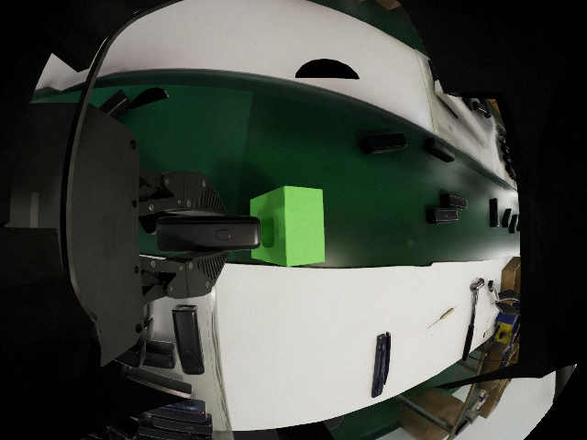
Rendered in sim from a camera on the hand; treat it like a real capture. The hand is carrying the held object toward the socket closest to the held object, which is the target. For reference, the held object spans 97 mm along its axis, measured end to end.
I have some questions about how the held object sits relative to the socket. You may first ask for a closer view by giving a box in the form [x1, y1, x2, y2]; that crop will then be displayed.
[110, 100, 350, 340]
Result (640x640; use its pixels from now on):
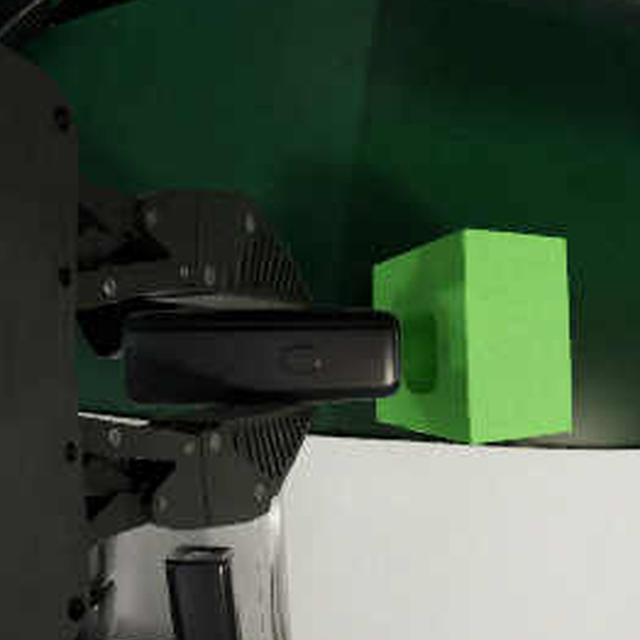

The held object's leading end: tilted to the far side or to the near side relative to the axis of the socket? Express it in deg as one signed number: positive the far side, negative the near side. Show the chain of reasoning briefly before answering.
If it were straight, the held object would be seen about 68° from end-on
It's seen about 76° from end-on
Its back end leans 76 - 68 = 8° to the far side, so its leading end points to the near side
Final answer: -8

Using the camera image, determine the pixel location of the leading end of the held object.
(394, 351)

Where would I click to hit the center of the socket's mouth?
(418, 351)

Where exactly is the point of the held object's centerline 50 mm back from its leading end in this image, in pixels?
(259, 355)

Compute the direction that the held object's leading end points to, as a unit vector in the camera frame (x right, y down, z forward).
[0.92, -0.01, 0.39]

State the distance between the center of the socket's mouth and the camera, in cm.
23.8 cm

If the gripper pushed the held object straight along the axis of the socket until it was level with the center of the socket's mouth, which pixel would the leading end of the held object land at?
(435, 350)

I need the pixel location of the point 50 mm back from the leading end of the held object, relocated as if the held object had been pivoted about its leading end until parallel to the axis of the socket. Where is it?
(260, 354)

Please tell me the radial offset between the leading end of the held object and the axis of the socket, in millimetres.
15.2 mm
